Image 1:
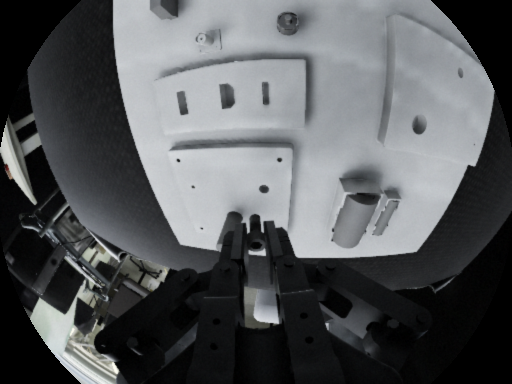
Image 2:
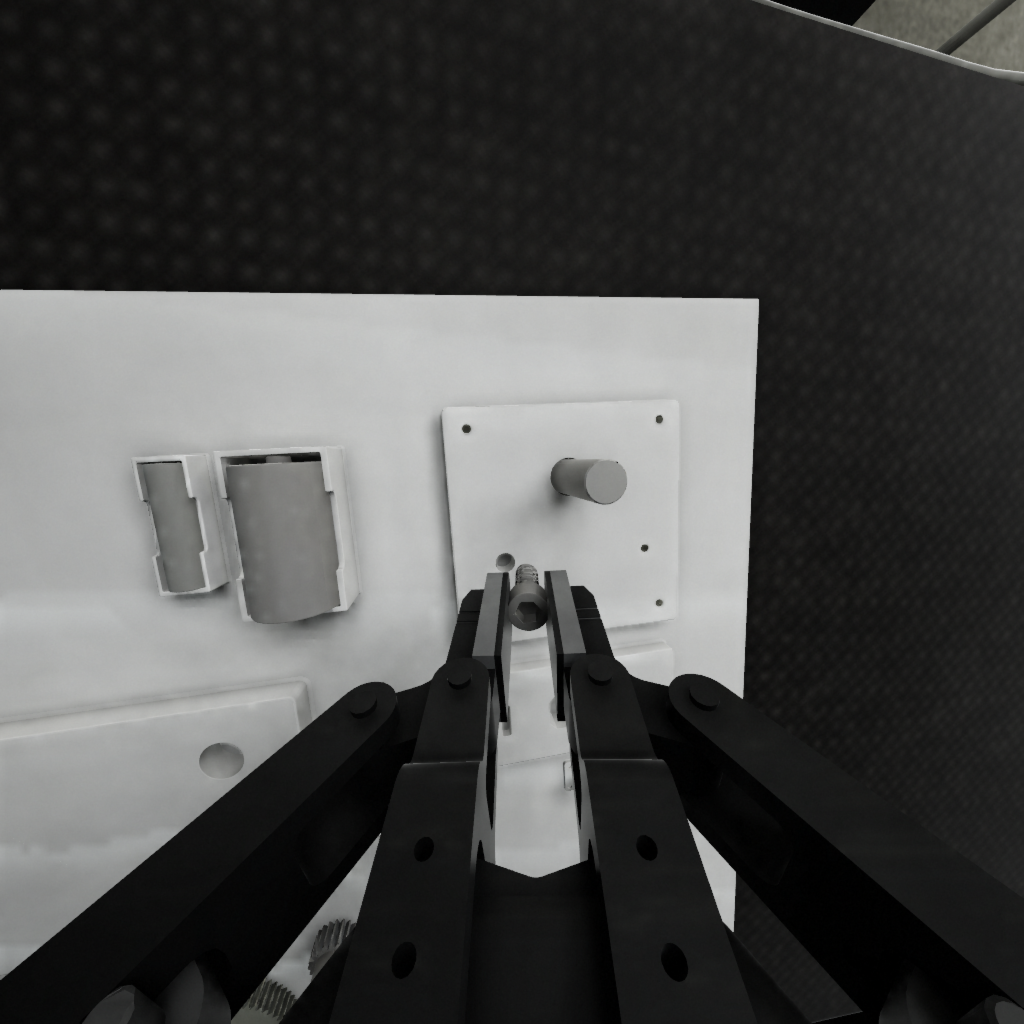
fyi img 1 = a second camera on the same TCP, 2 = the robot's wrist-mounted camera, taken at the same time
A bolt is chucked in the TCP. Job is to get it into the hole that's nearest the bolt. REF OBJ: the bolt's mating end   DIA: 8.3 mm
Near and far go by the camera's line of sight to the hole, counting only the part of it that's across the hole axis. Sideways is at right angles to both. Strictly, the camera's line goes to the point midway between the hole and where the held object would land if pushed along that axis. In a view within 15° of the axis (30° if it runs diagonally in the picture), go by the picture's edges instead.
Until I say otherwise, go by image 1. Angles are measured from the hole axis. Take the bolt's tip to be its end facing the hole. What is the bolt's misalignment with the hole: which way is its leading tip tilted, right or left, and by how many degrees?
Left, 10 degrees
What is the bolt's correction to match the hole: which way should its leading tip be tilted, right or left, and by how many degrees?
Right, 10 degrees
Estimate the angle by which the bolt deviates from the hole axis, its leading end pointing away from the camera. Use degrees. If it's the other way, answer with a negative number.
8
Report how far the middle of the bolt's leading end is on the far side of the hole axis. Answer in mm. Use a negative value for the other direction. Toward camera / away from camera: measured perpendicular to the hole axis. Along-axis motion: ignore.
5.0
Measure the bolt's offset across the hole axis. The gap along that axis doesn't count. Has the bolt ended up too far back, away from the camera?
Yes
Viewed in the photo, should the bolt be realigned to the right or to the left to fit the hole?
Right
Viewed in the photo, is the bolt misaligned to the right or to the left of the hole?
Left
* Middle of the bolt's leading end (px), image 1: (254, 217)
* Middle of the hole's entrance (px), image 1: (264, 189)
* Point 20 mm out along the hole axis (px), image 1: (261, 204)
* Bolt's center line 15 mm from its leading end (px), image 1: (255, 231)
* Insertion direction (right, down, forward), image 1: [0.15, -0.60, 0.79]
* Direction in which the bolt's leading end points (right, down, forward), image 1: [-0.04, -0.51, 0.86]
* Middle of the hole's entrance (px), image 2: (505, 562)
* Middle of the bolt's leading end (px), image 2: (526, 573)
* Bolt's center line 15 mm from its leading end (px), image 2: (527, 592)
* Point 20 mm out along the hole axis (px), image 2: (512, 576)
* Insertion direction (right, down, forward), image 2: [-0.16, -0.14, 0.98]
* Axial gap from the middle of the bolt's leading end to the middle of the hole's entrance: 31.4 mm
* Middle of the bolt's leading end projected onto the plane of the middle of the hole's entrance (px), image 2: (512, 553)
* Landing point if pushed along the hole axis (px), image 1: (260, 193)
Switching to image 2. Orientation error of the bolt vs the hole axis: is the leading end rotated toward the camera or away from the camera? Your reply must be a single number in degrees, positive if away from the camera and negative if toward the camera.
0
